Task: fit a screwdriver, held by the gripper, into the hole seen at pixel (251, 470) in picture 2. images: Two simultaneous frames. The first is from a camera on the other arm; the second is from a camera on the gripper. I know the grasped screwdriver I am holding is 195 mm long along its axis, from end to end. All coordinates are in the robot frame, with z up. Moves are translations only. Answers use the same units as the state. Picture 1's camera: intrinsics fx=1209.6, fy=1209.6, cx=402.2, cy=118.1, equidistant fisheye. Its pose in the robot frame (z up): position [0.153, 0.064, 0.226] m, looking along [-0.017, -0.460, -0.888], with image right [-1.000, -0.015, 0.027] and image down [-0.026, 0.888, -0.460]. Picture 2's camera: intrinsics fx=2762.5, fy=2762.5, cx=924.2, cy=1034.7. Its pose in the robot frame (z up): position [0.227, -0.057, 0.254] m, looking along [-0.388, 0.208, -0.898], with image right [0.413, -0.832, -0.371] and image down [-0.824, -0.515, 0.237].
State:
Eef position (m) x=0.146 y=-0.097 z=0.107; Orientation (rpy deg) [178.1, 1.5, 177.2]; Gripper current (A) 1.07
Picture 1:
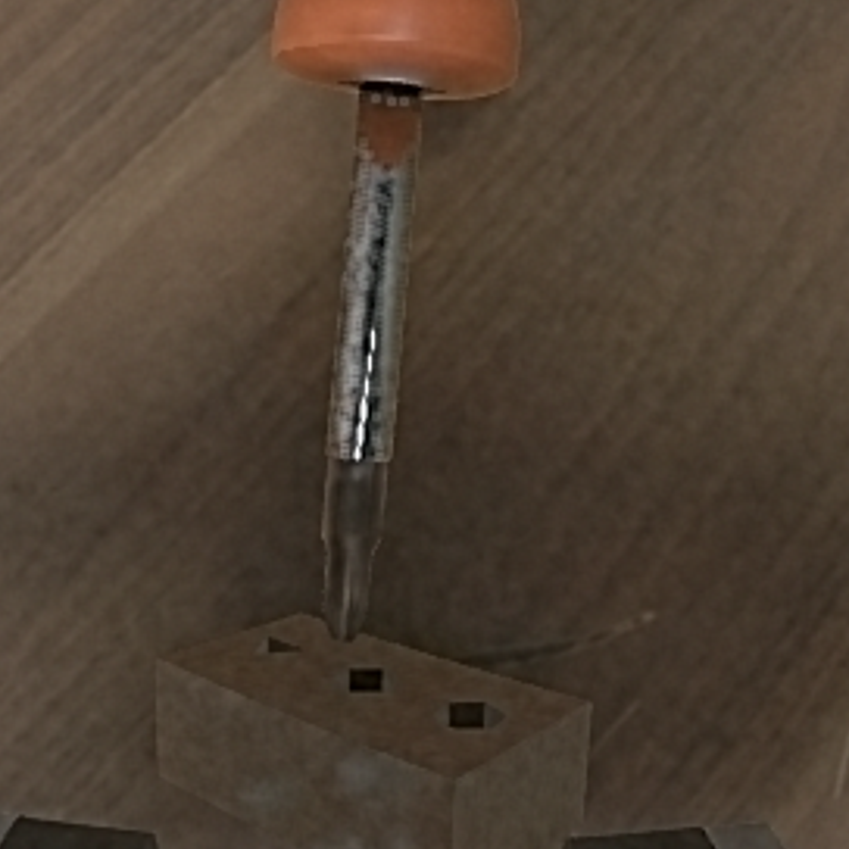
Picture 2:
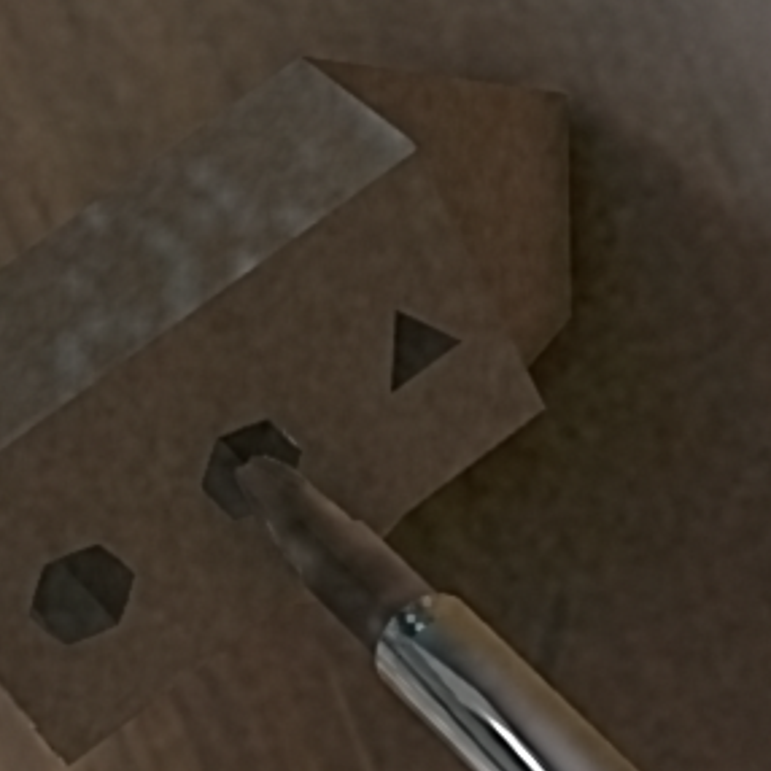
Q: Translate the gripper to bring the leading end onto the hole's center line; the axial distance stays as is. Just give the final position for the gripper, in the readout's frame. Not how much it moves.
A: x=0.143 y=-0.099 z=0.102
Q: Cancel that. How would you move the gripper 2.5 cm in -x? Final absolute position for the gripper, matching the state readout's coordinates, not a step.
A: x=0.121 y=-0.097 z=0.107
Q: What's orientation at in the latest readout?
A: [178.1, 1.5, 177.2]
